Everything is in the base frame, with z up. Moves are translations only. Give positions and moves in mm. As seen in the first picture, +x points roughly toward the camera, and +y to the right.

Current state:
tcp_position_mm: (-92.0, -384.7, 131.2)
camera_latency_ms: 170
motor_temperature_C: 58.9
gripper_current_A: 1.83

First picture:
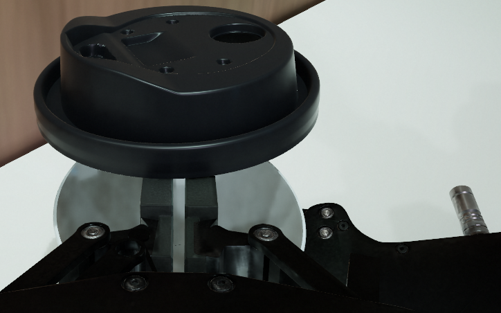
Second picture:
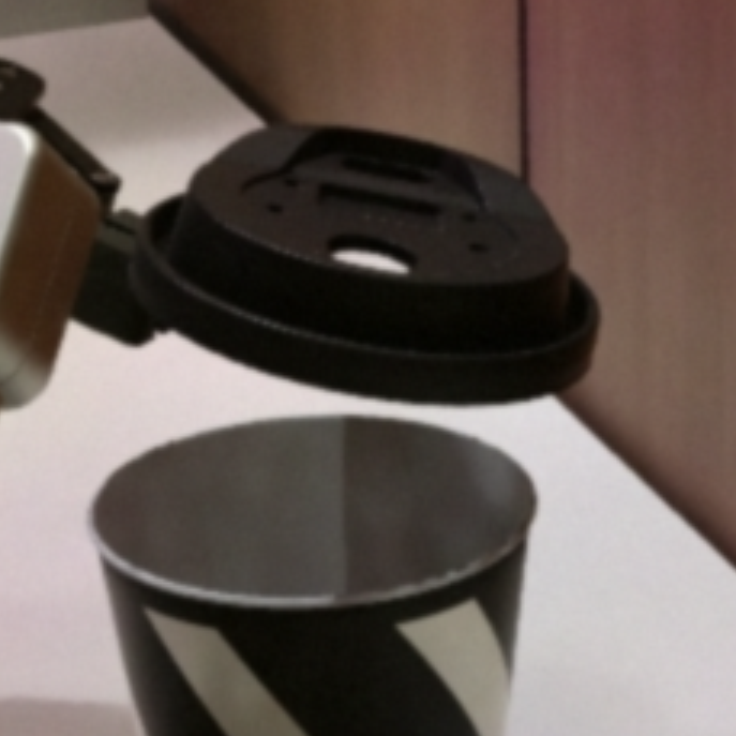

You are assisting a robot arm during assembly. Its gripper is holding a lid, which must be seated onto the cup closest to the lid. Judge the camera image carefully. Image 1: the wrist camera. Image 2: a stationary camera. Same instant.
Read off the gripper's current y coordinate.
-384.7
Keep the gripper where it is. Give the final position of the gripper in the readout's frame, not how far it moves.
(-92.0, -384.7, 131.2)
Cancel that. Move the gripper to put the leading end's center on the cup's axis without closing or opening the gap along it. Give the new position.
(-81.8, -380.1, 131.2)
